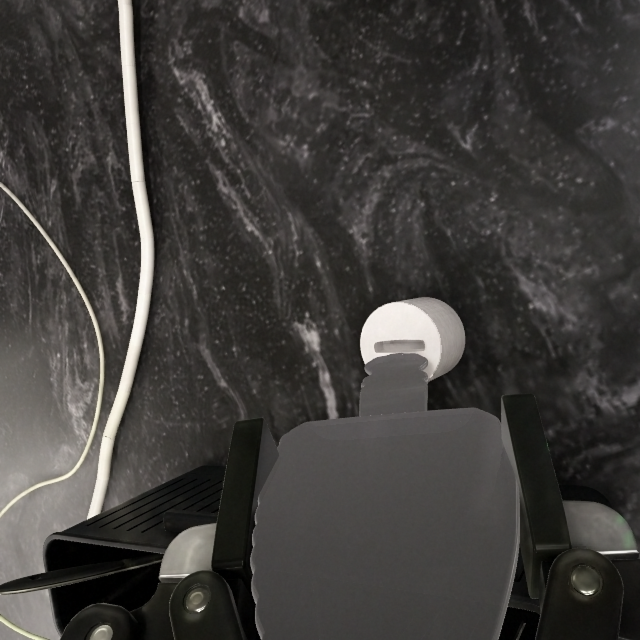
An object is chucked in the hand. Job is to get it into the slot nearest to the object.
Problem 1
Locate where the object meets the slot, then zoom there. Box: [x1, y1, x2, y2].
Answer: [200, 230, 430, 460]
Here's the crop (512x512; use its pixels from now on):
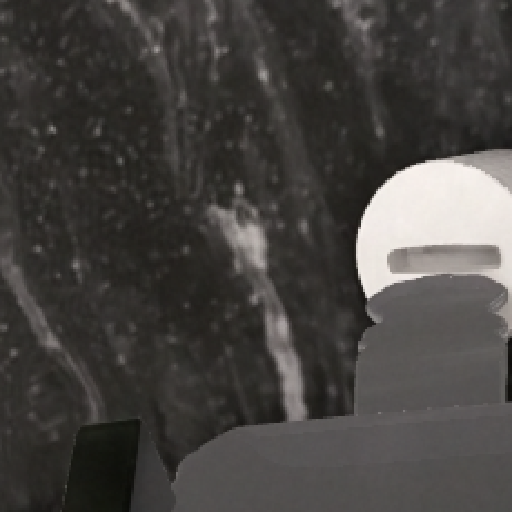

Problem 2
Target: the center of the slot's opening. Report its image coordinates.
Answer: (442, 258)

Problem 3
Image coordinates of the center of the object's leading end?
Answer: (437, 280)

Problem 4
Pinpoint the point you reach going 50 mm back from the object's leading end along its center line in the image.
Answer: (433, 330)

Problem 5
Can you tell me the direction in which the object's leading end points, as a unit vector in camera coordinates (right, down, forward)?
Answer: [0.13, -0.12, 0.98]

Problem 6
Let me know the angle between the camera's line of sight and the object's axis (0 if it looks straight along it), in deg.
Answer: 10 degrees

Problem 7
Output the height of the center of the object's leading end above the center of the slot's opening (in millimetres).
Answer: 2.1 mm

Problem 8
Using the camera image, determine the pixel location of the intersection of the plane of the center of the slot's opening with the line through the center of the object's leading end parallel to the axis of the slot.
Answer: (441, 279)

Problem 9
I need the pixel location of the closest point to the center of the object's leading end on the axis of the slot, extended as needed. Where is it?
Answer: (438, 260)

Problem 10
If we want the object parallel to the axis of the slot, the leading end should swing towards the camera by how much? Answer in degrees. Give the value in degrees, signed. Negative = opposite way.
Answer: +22

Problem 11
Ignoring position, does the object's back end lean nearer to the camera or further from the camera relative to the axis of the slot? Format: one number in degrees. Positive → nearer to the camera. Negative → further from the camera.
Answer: +22

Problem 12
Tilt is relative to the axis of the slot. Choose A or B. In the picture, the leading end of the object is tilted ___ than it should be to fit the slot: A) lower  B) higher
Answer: B

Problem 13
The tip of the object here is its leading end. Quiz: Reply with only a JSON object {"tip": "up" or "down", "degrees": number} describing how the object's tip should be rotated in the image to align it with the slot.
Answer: {"tip": "down", "degrees": 9}

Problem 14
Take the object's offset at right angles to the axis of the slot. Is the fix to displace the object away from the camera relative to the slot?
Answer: No

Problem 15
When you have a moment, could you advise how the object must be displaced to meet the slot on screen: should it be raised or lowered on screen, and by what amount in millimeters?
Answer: Raised, 4.0 mm
